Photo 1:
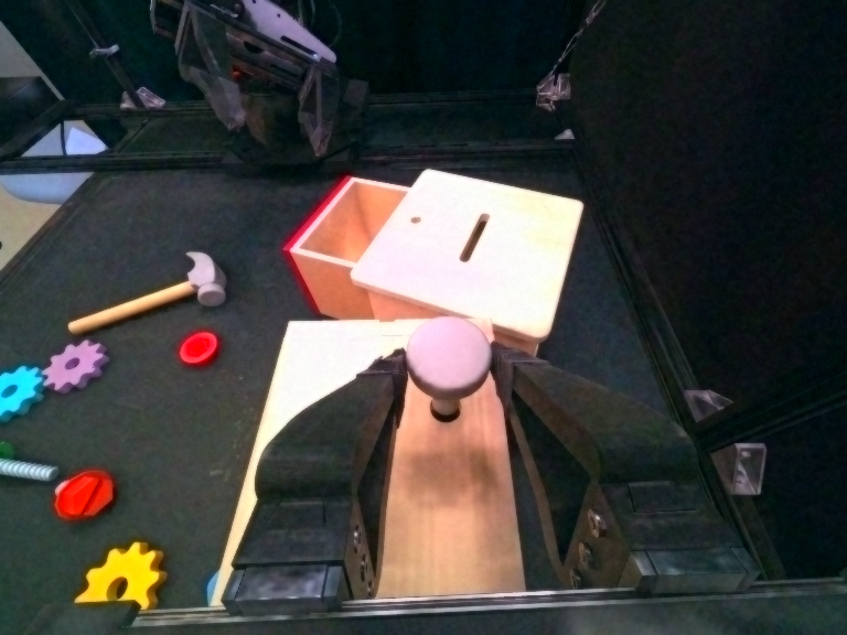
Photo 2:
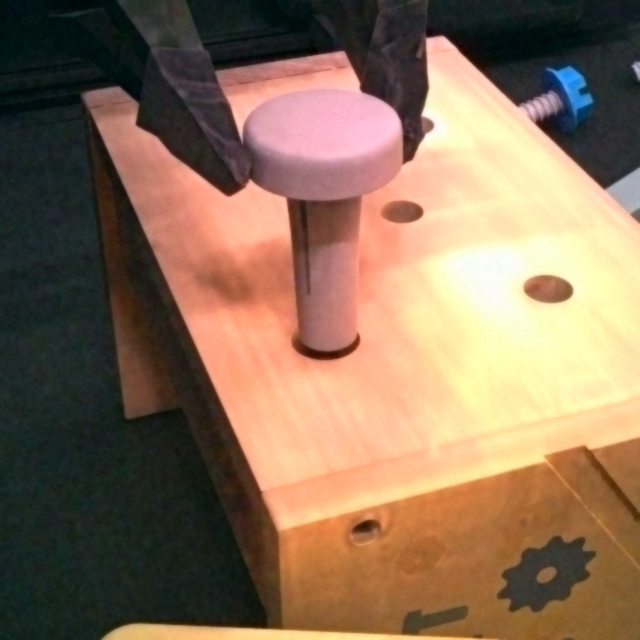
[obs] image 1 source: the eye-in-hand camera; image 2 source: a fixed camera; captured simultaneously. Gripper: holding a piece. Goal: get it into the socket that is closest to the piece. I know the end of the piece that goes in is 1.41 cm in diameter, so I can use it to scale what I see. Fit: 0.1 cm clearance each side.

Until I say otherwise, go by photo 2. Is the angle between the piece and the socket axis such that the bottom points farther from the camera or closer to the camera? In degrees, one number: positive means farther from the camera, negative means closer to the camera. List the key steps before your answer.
Bottom at (327, 334)
50 mm back along its center line: (322, 144)
If it were straight, that would be at (326, 145)
The difference has a component of 0.9 px farther from the camera
At about 2.26 px/mm, that's 0.9 / 2.26 = 0.4 mm
Its top leans asin(0.4 / 50) = 0° that way
Answer: 0

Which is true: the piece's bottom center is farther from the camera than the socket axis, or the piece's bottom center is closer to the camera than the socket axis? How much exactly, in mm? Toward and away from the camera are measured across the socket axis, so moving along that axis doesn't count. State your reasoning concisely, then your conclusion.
Photo 2: bottom at (327, 334), socket at (325, 338)
Photo 1: bottom at (445, 402), socket at (445, 407)
Let g be the gap along the axis, d the offset away from photo 2's camera, and s the offset to the right in photo 2
s ≈ 0.6 mm
In photo 2 it looks 0.9 mm out along the axis: 0.8 g + 0.6 d = 0.9
In photo 1 it looks 2.4 mm out along the axis: 0.36 g - 0.9 d + 0.25 s = 2.4
Solving: g = 2.3 mm, d = -1.6 mm
Answer: Closer, 1.6 mm

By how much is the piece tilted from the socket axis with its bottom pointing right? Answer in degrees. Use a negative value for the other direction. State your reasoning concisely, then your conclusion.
Bottom at (327, 334)
50 mm back along its center line: (322, 144)
If it were straight, that would be at (326, 145)
The difference has a component of 3.6 px left
At about 4.72 px/mm, that's 3.6 / 4.72 = 0.8 mm
Its top leans asin(0.8 / 50) = 1° that way, so its bottom points right
Answer: 1

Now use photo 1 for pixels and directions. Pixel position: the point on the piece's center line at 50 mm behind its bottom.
(448, 356)

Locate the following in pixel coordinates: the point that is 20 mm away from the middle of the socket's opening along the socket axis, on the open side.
(446, 391)

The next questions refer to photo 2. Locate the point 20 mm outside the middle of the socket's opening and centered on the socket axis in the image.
(324, 268)

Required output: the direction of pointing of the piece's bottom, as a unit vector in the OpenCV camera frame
[0.03, 0.81, 0.58]

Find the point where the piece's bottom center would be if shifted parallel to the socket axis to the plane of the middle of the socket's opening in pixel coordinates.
(328, 342)

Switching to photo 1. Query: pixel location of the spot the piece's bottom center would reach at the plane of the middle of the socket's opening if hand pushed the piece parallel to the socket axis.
(445, 404)
